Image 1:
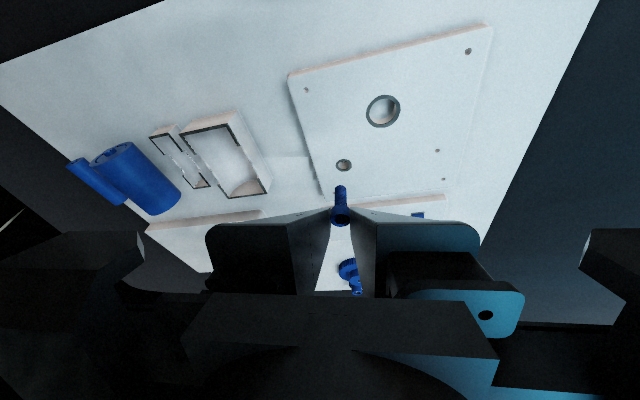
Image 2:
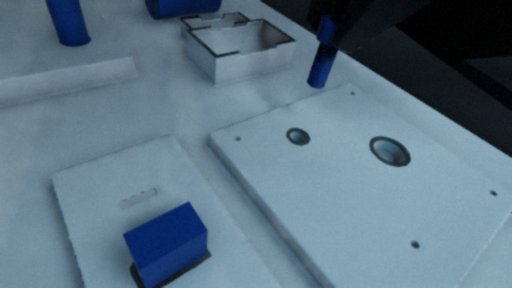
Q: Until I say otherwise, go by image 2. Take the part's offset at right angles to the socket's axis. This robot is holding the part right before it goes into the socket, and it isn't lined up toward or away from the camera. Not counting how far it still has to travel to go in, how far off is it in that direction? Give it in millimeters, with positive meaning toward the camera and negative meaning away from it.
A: -3 mm
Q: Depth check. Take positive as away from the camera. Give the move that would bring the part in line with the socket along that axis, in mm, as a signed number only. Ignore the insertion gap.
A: -3
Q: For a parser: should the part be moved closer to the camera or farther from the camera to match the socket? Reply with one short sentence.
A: It should be moved closer to the camera.
